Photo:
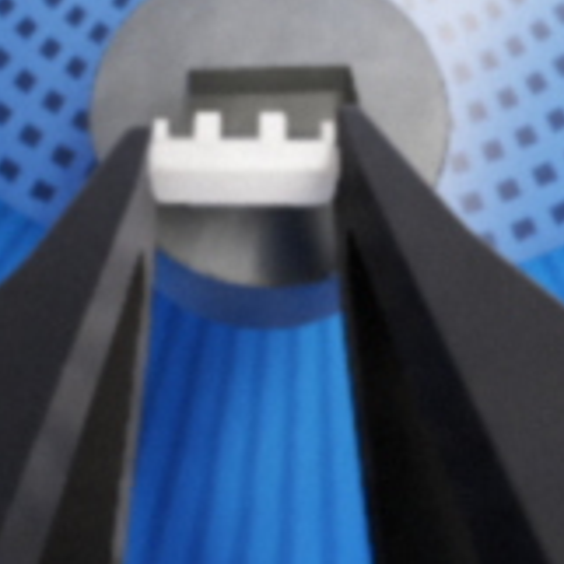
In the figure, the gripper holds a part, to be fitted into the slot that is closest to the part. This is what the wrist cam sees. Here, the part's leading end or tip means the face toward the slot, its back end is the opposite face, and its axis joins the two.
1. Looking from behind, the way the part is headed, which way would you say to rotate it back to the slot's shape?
Counterclockwise.

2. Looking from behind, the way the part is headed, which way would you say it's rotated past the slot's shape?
Clockwise.

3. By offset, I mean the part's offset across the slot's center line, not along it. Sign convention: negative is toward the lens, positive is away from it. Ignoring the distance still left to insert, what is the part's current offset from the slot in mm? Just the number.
-18.3

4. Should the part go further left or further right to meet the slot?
right

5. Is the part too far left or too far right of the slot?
left

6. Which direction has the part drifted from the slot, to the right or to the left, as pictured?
It has drifted to the left.
